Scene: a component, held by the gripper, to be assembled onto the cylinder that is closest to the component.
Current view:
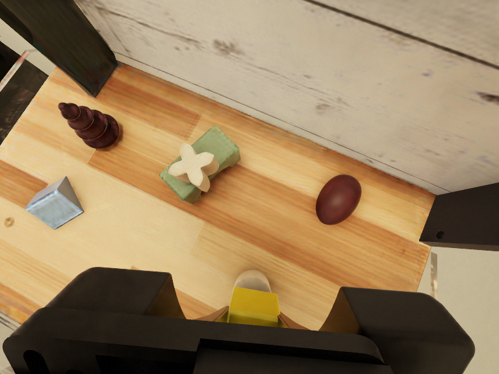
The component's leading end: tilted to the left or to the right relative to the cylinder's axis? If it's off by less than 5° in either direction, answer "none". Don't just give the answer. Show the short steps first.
Leading end at (252, 310)
10 mm back along its center line: (251, 319)
If it were straight, that would be at (252, 315)
The difference has a component of 0.0 px to the left
At about 1.6 px/mm, that's 0.0 / 1.6 = 0.0 mm
Its back end leans asin(0.0 / 10) = 0° that way
=> none
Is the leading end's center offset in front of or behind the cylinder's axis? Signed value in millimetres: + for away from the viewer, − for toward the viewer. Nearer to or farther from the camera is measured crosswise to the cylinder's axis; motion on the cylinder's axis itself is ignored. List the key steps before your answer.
Leading end at (252, 310), cylinder at (251, 298)
Gap along the axis ≈ 5.6 mm
Pushed straight on, it lands at (252, 307)
Its miss has a component of 9.6 px away from the viewer
Scale that way ≈ 1.55 px/mm
Offset = 9.6 / 1.55 = 6.2 mm
=> 6.2
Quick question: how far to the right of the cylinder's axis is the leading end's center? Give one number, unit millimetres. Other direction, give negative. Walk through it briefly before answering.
Leading end at (252, 310), cylinder at (251, 298)
Gap along the axis ≈ 5.6 mm
Pushed straight on, it lands at (252, 307)
Its miss has a component of 1.3 px to the right
Scale that way ≈ 1.44 px/mm
Offset = 1.3 / 1.44 = 0.9 mm
=> 0.9
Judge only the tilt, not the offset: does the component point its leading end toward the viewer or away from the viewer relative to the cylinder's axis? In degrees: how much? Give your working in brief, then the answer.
If it were straight, the component would be seen about 17° from end-on
It's seen about 29° from end-on
Its back end leans 29 - 17 = 12° away from the viewer, so its leading end points toward the viewer
=> toward, 12°
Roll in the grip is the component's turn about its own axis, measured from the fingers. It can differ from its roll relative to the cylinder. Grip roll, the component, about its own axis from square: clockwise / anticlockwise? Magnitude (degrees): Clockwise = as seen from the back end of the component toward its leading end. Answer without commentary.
clockwise, 6°
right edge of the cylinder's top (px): (272, 299)
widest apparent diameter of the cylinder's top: 44 px
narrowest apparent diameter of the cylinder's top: 41 px
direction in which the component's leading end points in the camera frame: [0.04, -0.02, 1.00]
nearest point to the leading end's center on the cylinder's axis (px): (251, 300)
